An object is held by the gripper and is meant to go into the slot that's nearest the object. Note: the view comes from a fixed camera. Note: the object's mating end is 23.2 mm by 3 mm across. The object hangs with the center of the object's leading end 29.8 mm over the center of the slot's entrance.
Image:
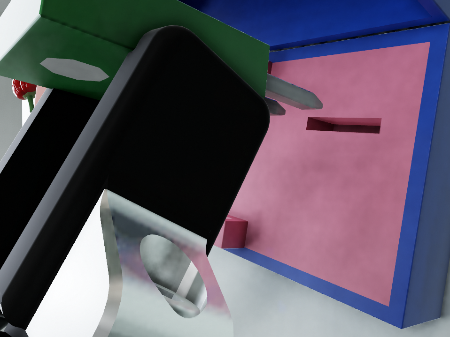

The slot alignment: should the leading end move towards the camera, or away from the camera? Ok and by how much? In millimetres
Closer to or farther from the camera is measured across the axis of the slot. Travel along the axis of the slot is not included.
7.3 mm away
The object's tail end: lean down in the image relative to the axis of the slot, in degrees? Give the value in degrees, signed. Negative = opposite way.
-3
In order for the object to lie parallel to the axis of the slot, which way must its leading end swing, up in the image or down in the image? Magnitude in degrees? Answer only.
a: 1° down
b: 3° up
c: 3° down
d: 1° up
b
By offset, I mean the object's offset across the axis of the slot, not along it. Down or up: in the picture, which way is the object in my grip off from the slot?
down
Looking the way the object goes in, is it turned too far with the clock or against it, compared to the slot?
Against it
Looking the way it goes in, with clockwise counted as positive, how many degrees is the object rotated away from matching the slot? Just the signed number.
-8
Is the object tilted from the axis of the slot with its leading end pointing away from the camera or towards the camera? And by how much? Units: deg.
0°
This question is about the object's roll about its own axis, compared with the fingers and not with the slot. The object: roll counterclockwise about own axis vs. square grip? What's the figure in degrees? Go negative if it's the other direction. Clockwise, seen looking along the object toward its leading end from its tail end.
9
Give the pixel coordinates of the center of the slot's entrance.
(340, 124)
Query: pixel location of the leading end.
(283, 112)
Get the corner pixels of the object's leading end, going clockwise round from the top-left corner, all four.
(250, 114), (324, 101), (323, 110), (250, 122)
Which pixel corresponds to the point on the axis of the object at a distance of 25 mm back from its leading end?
(190, 80)
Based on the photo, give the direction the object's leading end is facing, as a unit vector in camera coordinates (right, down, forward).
[0.76, 0.16, 0.64]
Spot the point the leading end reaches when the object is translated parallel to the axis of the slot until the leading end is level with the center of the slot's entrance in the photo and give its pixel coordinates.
(361, 133)
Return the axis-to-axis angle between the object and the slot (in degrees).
3
